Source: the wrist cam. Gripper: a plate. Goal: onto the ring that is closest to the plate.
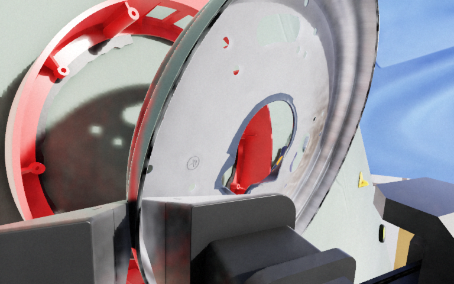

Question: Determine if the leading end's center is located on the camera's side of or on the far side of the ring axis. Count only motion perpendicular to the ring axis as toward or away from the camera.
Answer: far side

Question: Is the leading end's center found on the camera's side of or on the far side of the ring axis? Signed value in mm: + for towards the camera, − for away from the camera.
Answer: -17.3

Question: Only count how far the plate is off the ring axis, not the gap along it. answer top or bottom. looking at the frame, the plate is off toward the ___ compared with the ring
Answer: bottom

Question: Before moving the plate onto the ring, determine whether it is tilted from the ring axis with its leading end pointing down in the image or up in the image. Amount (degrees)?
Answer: up, 20.7 degrees
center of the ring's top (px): (202, 139)
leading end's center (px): (253, 143)
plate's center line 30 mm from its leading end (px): (287, 159)
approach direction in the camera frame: [-0.74, -0.01, 0.67]
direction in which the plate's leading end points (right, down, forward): [-0.69, -0.36, 0.63]
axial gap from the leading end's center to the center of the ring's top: 39.1 mm
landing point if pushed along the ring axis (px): (216, 143)
